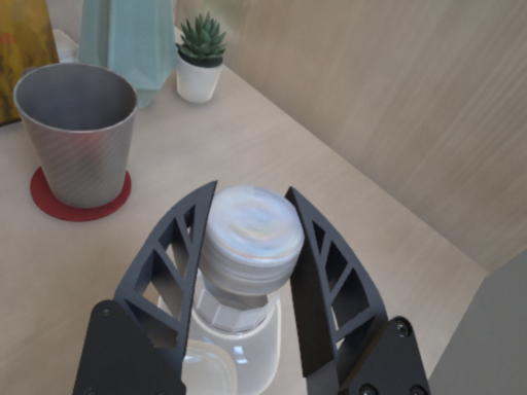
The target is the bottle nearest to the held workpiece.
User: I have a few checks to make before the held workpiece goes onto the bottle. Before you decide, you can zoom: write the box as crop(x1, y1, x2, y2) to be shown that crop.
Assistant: crop(140, 160, 320, 340)
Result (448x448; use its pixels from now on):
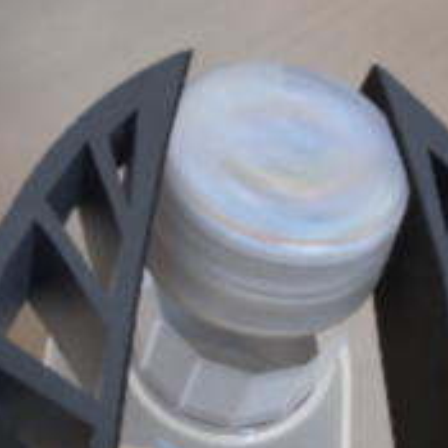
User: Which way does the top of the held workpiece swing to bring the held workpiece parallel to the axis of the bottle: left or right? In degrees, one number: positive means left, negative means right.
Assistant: -2
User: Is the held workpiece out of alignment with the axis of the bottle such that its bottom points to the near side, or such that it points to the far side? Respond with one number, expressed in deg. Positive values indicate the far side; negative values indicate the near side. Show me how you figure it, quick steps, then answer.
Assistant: If it were straight, the held workpiece would be seen about 35° from end-on
It's seen about 40° from end-on
Its top leans 40 - 35 = 5° to the far side, so its bottom points to the near side
Final answer: -5
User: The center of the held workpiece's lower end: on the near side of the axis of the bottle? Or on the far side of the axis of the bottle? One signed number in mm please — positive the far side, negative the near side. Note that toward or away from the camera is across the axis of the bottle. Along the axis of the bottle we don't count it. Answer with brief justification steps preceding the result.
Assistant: Bottom at [259, 230], bottle at [253, 278]
Gap along the axis ≈ 3.4 mm
Pushed straight on, it lands at [254, 241]
Its miss has a component of 34.6 px to the far side
Scale that way ≈ 5.25 px/mm
Offset = 34.6 / 5.25 = 6.6 mm
Final answer: 6.6
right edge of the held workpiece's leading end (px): [378, 277]
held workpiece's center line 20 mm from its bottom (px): [288, 146]
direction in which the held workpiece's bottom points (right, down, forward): [-0.25, 0.71, 0.65]
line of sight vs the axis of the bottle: 32°
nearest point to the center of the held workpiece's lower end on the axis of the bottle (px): [257, 267]
